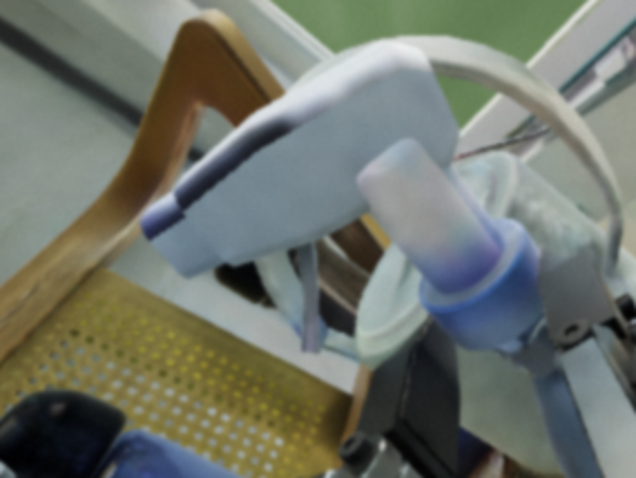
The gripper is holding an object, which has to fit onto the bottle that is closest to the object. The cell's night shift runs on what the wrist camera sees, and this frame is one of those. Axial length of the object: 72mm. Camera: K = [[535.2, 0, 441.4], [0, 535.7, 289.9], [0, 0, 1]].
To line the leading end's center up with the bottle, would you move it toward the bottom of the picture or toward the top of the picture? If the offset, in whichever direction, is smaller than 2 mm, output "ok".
ok
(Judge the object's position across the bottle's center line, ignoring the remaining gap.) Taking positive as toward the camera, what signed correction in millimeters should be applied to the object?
-6.9 mm
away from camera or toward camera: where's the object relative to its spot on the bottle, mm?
toward camera, 6.9 mm
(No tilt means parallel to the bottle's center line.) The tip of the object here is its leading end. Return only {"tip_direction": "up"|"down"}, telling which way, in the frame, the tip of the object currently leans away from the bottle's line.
{"tip_direction": "down"}
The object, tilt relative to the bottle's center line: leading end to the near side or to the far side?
Far side
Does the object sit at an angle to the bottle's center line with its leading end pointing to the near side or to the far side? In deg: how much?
10 degrees to the far side
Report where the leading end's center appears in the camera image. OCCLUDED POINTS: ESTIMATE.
[500, 301]
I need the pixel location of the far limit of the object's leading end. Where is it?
[475, 281]
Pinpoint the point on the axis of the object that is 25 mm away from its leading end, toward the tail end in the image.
[447, 236]
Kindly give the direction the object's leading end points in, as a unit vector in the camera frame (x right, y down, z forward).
[0.57, 0.65, 0.50]
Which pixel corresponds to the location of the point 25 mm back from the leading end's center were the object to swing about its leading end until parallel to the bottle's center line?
[427, 248]
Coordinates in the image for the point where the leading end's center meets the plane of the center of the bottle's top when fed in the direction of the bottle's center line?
[532, 325]
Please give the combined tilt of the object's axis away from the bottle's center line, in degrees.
16
